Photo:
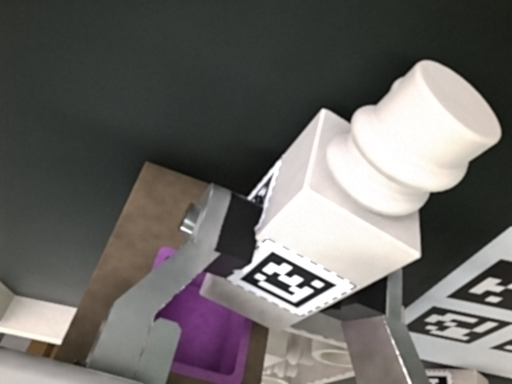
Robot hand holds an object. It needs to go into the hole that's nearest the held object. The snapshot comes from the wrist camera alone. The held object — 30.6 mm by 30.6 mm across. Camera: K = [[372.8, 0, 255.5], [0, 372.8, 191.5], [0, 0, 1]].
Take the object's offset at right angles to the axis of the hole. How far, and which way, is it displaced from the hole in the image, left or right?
16.0 mm right

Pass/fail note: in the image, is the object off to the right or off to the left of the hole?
Off to the right

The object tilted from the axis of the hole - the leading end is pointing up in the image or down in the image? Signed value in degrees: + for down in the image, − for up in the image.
2

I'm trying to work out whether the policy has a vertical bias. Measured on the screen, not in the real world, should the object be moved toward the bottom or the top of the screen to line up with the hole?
Bottom

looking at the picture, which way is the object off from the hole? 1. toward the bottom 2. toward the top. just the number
2

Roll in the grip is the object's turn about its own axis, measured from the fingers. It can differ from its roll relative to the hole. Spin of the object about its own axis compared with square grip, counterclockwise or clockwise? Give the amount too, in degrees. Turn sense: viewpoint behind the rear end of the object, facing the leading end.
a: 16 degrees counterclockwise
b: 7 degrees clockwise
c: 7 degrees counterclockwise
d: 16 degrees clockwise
b

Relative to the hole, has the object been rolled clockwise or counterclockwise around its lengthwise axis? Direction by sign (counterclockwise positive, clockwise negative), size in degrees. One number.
-7

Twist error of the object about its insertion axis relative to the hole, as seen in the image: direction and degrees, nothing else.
clockwise 7°

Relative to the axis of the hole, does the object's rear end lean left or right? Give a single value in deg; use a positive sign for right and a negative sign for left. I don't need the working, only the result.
7

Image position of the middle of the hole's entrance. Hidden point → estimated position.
(198, 312)

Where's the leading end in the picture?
(251, 275)

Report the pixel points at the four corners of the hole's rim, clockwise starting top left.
(166, 254), (251, 281), (233, 377), (132, 350)

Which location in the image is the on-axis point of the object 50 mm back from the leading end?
(336, 202)

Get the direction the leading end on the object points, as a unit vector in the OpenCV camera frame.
[-0.45, 0.53, 0.72]

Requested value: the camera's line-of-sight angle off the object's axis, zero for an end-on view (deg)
34 degrees

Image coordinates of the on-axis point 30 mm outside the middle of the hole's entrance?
(221, 283)

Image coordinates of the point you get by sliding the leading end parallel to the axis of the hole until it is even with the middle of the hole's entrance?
(243, 282)

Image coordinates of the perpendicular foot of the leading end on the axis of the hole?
(203, 305)

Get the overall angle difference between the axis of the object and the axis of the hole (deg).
7 degrees

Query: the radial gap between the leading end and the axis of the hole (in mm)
20.2 mm
